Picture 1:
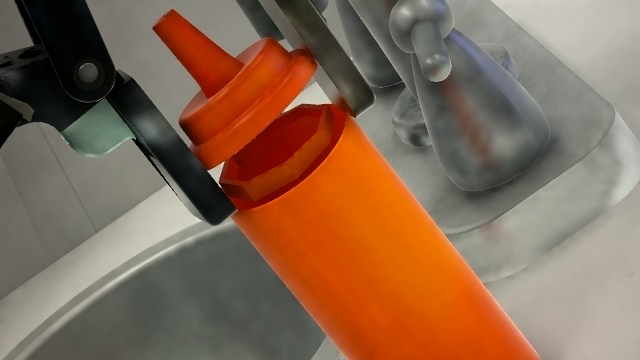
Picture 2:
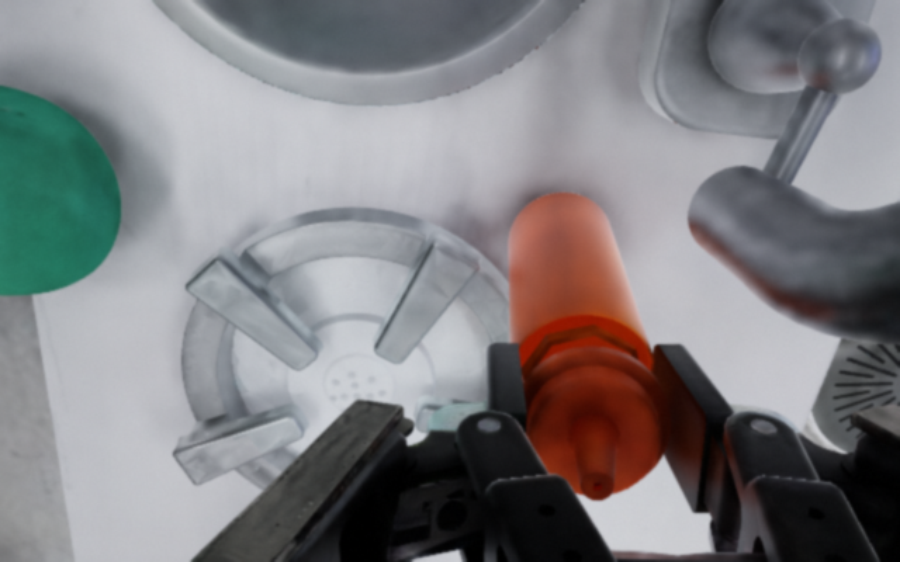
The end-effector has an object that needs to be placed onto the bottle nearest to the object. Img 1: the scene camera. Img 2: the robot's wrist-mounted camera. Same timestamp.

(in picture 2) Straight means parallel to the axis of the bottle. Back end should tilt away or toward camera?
away

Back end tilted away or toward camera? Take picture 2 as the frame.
toward

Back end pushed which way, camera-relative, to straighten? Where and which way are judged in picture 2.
Away from the camera.

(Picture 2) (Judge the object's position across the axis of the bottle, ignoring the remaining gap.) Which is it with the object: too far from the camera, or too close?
Too far from the camera, 3.7 mm.
